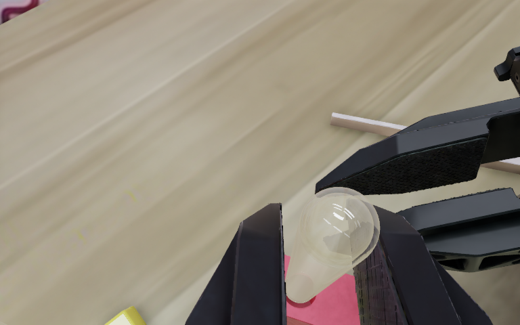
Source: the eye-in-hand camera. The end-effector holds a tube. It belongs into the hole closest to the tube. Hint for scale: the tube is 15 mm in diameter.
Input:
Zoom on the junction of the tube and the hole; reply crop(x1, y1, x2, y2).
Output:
crop(230, 195, 360, 325)
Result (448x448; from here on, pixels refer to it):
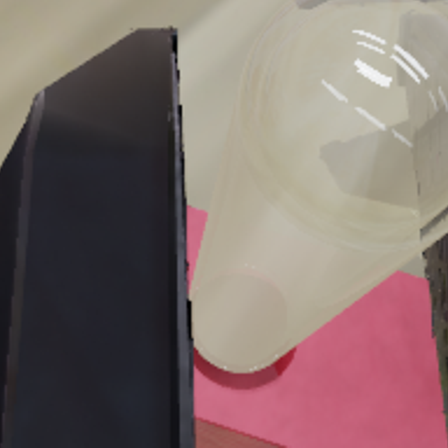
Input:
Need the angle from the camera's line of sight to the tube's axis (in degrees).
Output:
4.9 degrees
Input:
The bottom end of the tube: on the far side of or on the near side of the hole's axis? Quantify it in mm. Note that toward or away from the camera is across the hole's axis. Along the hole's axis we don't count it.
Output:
Far side, 1 mm
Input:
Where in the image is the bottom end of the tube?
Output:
(240, 316)
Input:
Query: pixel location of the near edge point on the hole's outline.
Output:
(227, 387)
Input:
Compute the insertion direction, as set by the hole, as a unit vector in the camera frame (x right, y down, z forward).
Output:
[0.01, 0.54, 0.84]
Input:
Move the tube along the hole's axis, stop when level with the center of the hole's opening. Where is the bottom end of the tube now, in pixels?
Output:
(238, 325)
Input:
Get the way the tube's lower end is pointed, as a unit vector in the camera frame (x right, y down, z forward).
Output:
[0.04, 0.33, 0.94]
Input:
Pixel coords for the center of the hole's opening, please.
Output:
(239, 330)
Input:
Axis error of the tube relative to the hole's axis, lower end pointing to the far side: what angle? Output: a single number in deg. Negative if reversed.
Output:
13.3
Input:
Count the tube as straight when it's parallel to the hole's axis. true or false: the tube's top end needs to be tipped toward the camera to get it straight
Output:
false
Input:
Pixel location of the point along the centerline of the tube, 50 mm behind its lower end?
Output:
(262, 282)
